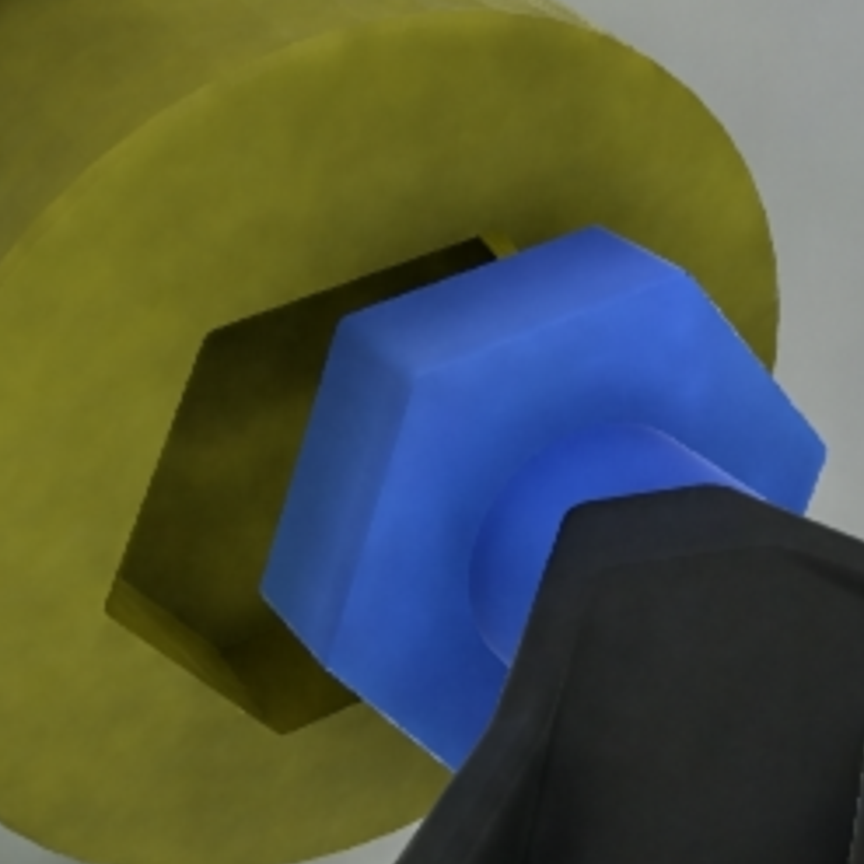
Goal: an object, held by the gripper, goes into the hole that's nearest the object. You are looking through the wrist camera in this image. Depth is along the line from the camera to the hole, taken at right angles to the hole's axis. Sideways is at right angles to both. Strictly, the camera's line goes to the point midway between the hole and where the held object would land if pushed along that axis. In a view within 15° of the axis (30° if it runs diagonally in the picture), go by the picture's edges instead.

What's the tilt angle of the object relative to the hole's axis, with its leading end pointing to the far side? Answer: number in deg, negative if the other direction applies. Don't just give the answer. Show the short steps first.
If it were straight, the object would be seen about 47° from end-on
It's seen about 37° from end-on
Its rear end leans 47 - 37 = 10° to the near side, so its leading end points to the far side
Answer: 10
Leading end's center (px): [508, 487]
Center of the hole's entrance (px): [383, 498]
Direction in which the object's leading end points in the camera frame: [-0.46, -0.39, 0.80]
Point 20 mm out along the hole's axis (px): [496, 623]
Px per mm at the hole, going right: 11.0
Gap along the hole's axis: 8.2 mm
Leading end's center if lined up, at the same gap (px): [427, 546]
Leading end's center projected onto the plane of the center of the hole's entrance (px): [462, 440]
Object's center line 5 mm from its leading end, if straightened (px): [538, 517]
